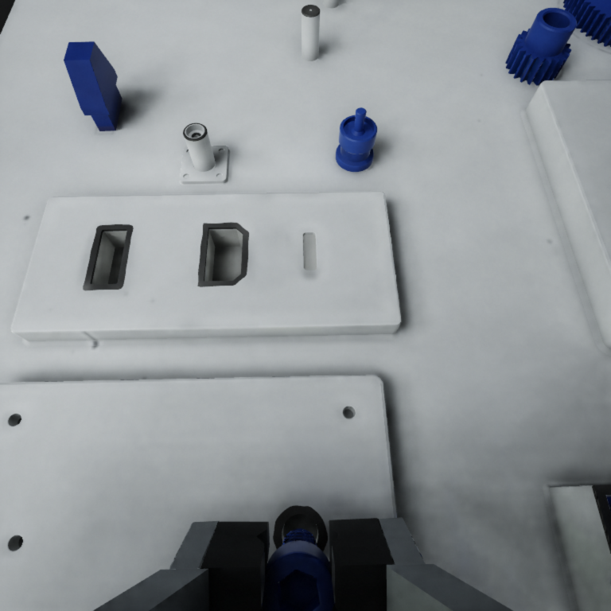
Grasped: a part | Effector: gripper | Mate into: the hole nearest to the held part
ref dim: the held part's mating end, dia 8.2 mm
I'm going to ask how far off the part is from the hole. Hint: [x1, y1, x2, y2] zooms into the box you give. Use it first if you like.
[250, 500, 360, 610]
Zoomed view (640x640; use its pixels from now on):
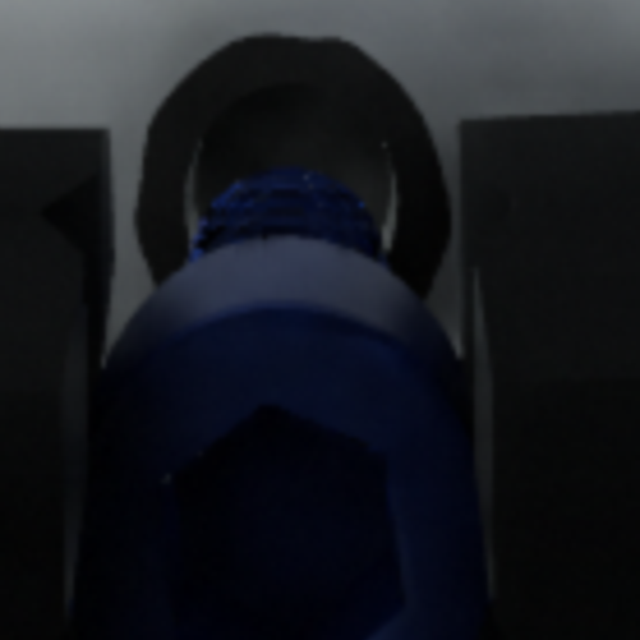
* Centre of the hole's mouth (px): [291, 201]
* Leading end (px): [287, 274]
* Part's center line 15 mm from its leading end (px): [284, 397]
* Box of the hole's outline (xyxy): [185, 83, 397, 325]
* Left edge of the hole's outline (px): [183, 201]
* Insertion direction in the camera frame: [0.00, 0.42, 0.91]
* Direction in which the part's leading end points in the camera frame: [-0.01, 0.27, 0.96]
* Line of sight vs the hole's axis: 4.2°

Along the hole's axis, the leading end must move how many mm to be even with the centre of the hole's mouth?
Hard to tell when looking along the axis: about 0 to 11 mm. A side view would settle it.
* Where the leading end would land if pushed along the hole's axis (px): [287, 270]
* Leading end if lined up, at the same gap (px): [290, 205]

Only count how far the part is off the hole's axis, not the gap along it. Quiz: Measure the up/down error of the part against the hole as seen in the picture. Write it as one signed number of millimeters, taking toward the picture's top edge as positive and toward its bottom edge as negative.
-2.5 mm

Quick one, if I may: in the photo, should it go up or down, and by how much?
Up, 2.5 mm

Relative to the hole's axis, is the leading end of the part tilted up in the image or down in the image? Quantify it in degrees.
8.8° up

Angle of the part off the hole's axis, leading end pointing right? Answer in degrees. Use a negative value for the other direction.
-0.2
